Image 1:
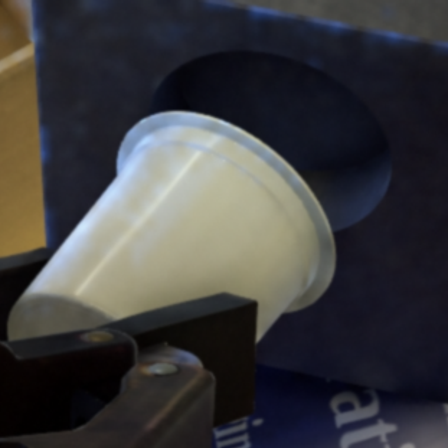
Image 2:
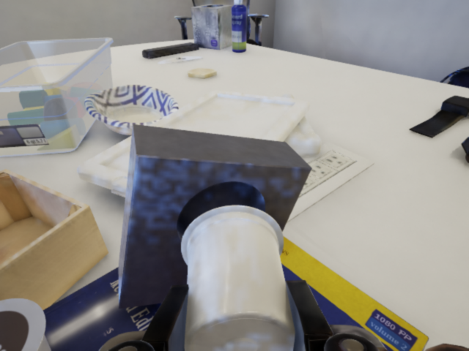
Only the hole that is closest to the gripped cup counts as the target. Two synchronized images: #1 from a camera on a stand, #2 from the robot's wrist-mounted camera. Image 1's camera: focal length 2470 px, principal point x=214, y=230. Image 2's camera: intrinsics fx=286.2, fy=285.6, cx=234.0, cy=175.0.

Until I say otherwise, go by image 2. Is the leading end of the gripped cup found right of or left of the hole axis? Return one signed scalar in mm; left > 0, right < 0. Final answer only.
0.9

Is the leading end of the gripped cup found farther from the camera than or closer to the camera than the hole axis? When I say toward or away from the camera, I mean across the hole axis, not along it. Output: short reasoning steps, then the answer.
Image 2: leading end at x=232, y=246, hole at x=223, y=220
Image 1: leading end at x=225, y=213, hole at x=268, y=146
Let g be the gap along the axis, d the offset away from image 2's camera, and s the offset to the right in image 2
s ≈ -0.9 mm
In image 2 it looks 13.2 mm out along the axis: 0.72 g + 0.69 d = 13.2
In image 1 it looks -3.4 mm across the axis (right is positive): 0.69 d + 0.72 s = -3.4
Solving: g = 22.2 mm, d = -4.0 mm
=> closer

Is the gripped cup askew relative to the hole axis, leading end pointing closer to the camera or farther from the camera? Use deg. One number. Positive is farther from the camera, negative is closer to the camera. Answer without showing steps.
9

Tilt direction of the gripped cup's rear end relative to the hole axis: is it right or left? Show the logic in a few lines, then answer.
Leading end at x=232, y=246
30 mm back along its center line: x=237, y=304
If it were straight, that would be at x=257, y=304
The difference has a component of 18.2 px left
At about 2.65 px/mm, that's 18.2 / 2.65 = 6.9 mm
Its rear end leans asin(6.9 / 30) = 13° that way, so its leading end points right
=> left
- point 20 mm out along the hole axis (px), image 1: x=242, y=218
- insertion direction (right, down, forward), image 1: [0.26, -0.71, 0.66]
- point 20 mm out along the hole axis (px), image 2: x=235, y=247
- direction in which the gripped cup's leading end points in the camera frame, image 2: [-0.06, -0.51, 0.86]
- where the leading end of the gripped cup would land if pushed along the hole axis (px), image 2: x=219, y=215
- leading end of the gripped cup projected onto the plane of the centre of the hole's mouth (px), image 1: x=254, y=133
